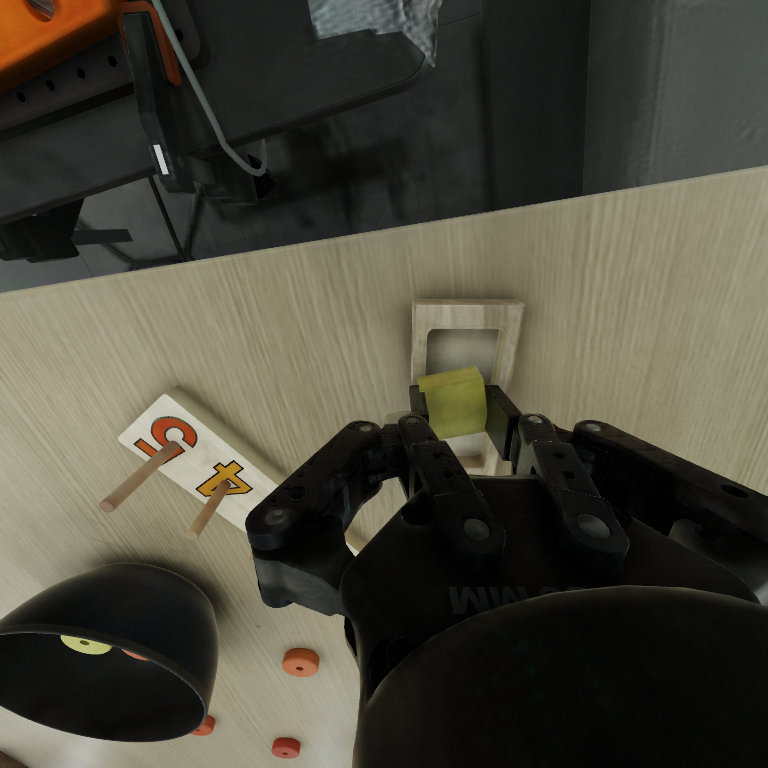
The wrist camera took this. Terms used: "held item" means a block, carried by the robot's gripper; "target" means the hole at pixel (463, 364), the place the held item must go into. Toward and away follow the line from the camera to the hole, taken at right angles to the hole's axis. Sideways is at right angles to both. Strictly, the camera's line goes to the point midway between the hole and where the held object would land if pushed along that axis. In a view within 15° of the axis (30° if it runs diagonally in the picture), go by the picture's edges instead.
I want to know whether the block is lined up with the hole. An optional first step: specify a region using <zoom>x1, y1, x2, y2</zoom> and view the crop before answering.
<zoom>330, 260, 550, 480</zoom>
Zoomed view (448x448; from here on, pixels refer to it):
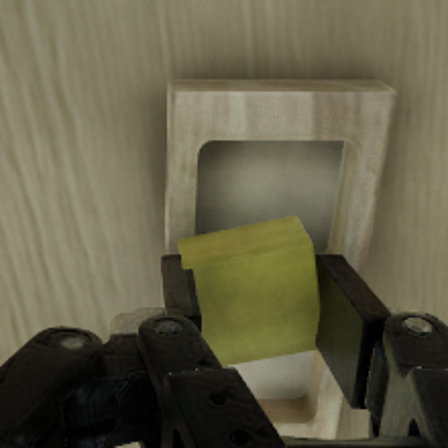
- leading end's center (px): (244, 276)
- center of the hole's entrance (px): (271, 212)
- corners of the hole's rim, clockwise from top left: (198, 140), (360, 140), (337, 279), (190, 277)
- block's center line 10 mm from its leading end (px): (251, 295)
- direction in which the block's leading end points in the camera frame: [0.03, -0.44, 0.90]
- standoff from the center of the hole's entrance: 3 mm
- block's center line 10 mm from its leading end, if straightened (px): (250, 295)
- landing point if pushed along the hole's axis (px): (243, 271)
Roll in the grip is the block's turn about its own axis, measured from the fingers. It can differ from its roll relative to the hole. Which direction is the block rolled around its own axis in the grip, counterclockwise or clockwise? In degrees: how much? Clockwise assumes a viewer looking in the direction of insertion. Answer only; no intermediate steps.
12.6° counterclockwise
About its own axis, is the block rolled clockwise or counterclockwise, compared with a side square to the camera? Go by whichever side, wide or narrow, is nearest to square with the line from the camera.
clockwise
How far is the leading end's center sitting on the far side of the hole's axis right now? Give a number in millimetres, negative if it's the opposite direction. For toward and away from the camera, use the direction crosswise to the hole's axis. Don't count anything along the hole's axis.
13
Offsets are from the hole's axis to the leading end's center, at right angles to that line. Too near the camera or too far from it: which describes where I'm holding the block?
Too far from it.
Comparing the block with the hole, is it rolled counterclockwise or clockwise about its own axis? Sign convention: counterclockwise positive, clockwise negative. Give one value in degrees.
13.5
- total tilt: 0.5°
